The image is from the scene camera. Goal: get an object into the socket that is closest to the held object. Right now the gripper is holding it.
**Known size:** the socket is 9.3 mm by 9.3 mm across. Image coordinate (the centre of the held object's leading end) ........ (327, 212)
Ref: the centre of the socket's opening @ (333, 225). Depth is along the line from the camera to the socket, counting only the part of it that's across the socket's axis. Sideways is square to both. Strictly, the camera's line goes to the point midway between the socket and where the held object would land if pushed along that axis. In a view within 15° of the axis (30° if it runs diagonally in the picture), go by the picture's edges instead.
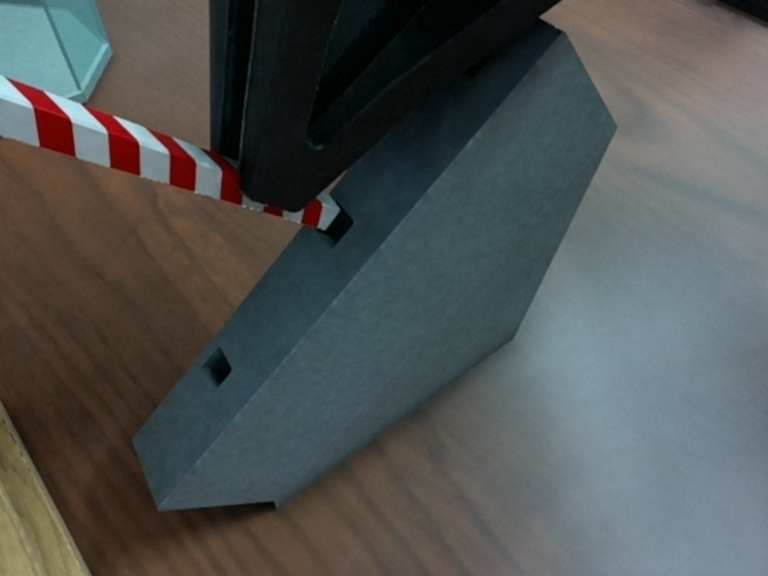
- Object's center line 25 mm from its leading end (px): (242, 184)
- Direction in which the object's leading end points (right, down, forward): [0.61, 0.13, 0.78]
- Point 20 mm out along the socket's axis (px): (276, 197)
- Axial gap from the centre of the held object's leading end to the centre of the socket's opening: 6.1 mm
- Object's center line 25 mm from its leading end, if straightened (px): (248, 171)
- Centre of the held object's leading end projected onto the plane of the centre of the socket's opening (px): (342, 220)
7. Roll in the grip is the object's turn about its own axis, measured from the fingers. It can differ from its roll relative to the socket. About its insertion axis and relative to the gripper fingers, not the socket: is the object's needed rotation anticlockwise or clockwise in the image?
anticlockwise
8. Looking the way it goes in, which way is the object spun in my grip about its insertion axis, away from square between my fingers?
Clockwise
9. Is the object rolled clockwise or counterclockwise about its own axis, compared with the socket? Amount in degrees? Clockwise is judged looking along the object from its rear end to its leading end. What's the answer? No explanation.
4 degrees clockwise
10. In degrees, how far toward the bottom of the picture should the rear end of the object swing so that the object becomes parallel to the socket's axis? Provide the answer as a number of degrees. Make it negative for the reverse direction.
-7
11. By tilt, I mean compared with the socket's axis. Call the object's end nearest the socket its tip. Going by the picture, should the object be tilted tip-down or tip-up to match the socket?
tip-down
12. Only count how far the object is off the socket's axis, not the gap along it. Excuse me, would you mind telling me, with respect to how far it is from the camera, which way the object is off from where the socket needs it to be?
Too near the camera
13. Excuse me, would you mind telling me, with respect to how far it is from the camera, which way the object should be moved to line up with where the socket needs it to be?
Farther from the camera
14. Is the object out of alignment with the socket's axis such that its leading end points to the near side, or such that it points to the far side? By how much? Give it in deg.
0 degrees
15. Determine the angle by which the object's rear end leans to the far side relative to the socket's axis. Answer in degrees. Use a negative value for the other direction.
0
